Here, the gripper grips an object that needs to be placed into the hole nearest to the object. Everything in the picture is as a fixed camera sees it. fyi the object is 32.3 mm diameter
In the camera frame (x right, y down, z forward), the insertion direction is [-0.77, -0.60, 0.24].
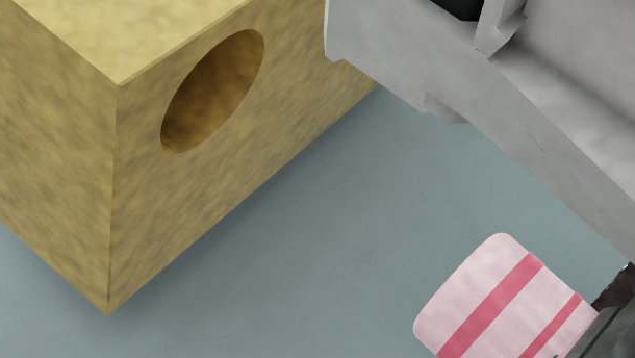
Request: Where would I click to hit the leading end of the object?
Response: (454, 278)
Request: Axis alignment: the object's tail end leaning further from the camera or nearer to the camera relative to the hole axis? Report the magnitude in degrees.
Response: nearer, 1.3 deg
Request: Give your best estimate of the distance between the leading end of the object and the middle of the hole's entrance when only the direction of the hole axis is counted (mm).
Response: 75.7 mm
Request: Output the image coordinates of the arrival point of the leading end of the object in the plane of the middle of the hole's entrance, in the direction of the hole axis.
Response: (214, 92)
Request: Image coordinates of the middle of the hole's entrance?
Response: (214, 92)
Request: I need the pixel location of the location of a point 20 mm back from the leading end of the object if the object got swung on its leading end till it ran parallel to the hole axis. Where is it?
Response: (524, 333)
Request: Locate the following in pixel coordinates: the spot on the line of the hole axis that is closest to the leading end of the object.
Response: (453, 279)
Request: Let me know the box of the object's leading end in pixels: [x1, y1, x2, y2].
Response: [409, 228, 499, 327]
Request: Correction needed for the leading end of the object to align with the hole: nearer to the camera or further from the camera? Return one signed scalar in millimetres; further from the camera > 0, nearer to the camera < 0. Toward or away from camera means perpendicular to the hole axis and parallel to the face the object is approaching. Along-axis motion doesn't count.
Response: 0.1
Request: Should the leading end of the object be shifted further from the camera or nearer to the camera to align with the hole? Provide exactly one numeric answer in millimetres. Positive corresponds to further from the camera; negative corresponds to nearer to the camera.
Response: 0.1
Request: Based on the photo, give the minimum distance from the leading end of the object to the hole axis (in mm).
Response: 0.2 mm
